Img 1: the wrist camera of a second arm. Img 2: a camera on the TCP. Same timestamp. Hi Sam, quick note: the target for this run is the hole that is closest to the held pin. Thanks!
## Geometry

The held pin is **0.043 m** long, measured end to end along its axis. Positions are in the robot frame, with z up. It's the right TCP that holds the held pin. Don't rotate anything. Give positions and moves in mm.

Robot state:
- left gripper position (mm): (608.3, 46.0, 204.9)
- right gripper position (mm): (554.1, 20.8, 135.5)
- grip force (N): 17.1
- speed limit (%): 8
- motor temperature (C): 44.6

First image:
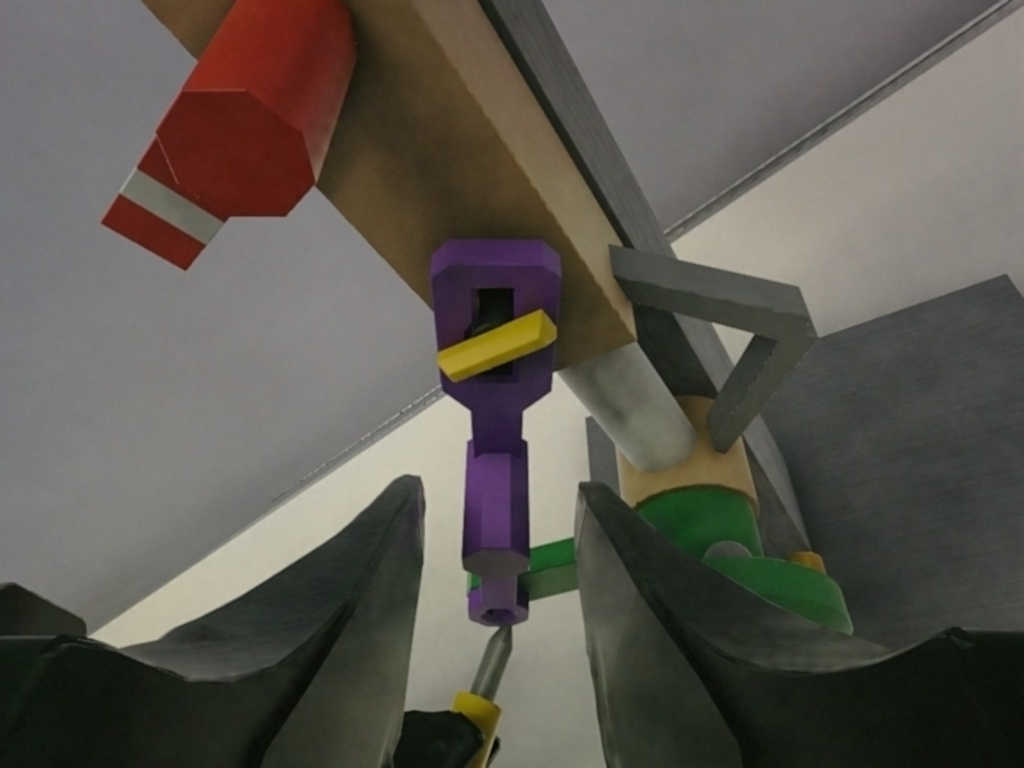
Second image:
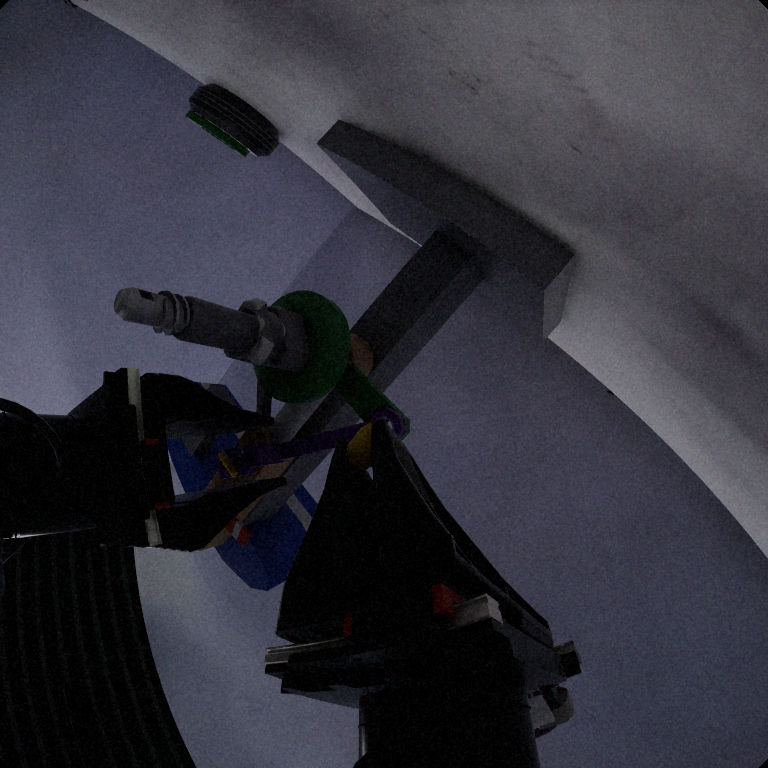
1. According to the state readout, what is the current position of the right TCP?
(554.1, 20.8, 135.5)

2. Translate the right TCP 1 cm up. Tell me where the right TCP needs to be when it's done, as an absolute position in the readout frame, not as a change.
(554.1, 20.8, 145.5)
